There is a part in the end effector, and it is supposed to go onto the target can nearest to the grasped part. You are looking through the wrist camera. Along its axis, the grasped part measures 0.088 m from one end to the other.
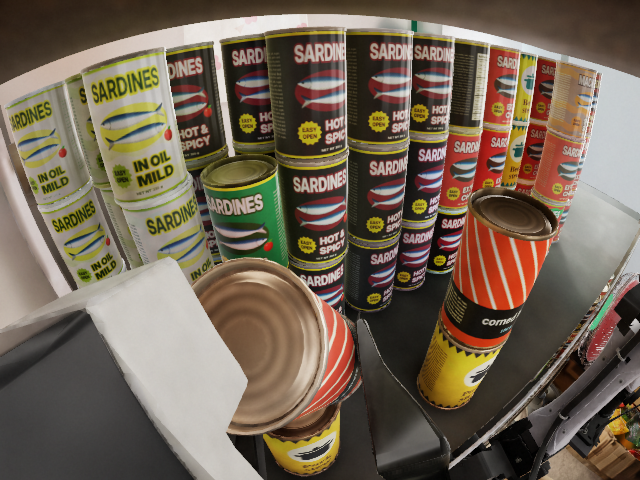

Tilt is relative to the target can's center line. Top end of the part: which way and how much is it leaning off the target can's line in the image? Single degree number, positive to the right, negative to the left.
-18°

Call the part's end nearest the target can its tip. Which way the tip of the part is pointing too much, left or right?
It points too much to the right.

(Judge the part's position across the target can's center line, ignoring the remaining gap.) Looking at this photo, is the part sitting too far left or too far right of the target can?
It's sitting too far right.

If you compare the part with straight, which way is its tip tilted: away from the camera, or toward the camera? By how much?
Away from the camera, 30 degrees

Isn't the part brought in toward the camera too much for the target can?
No

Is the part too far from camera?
Yes

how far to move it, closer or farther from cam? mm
closer, 11 mm
